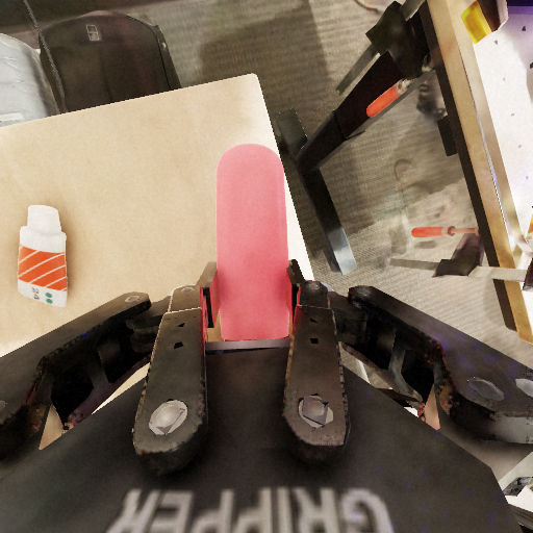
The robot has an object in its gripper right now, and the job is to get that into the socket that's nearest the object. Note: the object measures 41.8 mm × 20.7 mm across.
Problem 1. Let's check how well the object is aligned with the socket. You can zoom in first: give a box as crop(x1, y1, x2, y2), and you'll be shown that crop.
crop(110, 120, 390, 400)
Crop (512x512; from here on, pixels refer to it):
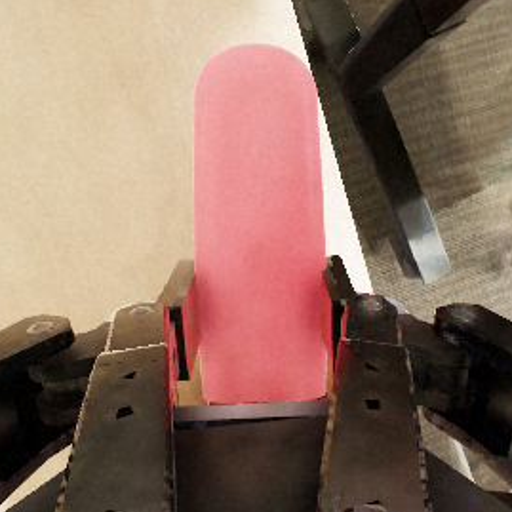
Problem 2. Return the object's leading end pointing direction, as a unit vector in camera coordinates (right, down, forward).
[0.01, 0.94, 0.34]
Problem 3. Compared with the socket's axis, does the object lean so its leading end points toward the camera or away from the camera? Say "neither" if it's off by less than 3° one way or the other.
neither
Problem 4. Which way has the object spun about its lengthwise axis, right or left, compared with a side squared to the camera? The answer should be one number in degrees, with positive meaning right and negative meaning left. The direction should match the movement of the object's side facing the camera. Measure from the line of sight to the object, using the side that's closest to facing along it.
-1.3
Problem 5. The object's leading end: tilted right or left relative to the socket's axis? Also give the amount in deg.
Right, 0.4°
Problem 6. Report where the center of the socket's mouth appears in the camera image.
(270, 382)
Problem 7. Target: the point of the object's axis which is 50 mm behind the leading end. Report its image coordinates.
(260, 246)
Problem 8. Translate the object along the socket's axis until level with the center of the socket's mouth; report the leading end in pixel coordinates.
(264, 386)
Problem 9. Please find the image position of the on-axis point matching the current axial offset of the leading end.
(270, 379)
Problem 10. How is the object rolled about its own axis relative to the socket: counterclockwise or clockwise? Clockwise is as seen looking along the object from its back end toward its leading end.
Clockwise
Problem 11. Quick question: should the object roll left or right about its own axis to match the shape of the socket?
Right
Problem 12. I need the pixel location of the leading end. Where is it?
(264, 383)
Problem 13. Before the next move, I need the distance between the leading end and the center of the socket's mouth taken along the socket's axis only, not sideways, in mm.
1.3 mm
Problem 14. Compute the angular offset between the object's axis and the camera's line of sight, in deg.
54.5°
